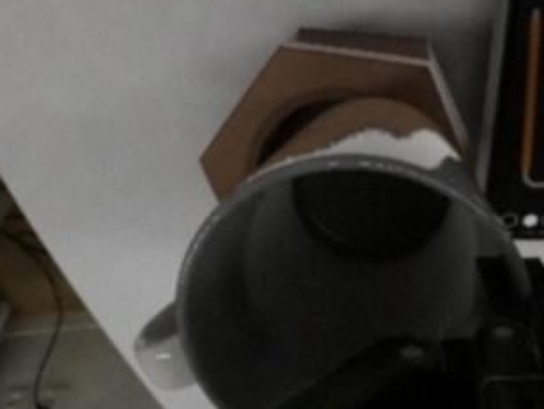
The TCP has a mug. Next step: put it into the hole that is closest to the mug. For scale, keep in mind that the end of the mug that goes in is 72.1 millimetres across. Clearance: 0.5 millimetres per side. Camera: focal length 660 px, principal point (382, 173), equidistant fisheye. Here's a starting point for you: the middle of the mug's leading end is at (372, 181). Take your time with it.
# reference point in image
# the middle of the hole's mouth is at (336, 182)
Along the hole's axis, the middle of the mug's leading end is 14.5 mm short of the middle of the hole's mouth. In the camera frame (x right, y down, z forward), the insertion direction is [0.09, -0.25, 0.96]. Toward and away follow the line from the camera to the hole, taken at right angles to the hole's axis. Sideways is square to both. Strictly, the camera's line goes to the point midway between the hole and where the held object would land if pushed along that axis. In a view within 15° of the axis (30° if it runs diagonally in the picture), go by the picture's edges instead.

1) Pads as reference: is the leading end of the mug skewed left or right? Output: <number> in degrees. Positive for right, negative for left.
2
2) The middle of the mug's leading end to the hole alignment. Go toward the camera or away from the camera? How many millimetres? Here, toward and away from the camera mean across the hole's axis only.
11.7 mm away
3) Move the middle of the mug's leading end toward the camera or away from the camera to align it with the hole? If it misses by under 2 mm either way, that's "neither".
Away
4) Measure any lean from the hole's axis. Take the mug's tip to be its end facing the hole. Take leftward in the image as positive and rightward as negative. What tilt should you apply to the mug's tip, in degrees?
-4°
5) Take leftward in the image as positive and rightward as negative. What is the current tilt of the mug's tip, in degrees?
4°
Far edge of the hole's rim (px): (303, 251)
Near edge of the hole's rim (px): (373, 108)
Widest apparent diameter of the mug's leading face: 170 px
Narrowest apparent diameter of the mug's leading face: 162 px
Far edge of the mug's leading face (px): (337, 252)
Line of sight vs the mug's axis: 16 degrees
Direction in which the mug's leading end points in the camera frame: [0.02, -0.26, 0.96]
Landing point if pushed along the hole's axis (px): (376, 173)
